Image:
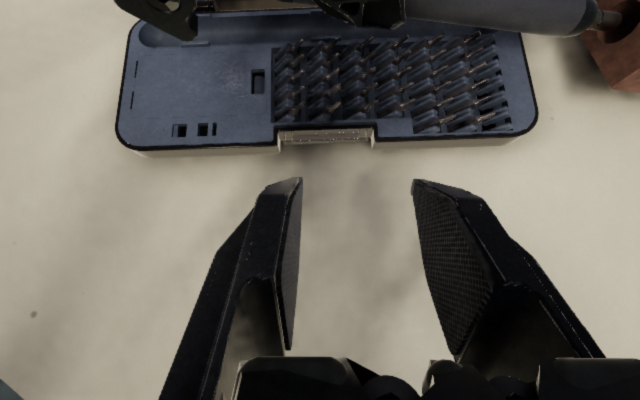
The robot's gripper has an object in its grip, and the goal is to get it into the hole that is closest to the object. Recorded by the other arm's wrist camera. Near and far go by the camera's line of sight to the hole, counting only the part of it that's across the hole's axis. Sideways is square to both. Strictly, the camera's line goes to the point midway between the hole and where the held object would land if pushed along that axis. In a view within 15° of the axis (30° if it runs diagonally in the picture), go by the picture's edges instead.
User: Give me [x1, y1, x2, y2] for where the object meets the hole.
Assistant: [460, 0, 640, 180]
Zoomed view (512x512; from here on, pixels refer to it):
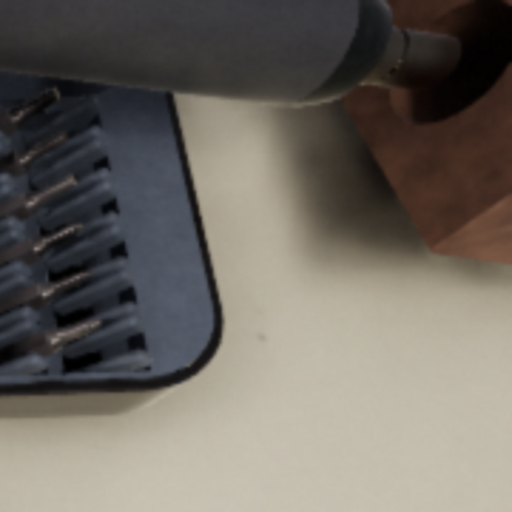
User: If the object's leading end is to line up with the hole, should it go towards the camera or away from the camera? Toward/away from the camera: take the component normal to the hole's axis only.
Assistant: Away
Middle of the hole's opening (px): [451, 63]
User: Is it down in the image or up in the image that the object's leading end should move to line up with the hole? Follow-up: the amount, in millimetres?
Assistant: Up, 0.5 mm
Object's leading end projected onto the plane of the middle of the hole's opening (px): [459, 68]
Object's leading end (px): [436, 64]
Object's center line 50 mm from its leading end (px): [161, 24]
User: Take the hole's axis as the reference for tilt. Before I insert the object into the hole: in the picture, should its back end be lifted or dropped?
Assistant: Lifted
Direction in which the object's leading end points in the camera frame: [0.98, 0.02, 0.17]
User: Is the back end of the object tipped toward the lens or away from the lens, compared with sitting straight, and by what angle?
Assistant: Away from the lens, 2.2°
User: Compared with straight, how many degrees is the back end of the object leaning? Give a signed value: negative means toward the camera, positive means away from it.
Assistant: +2.2°
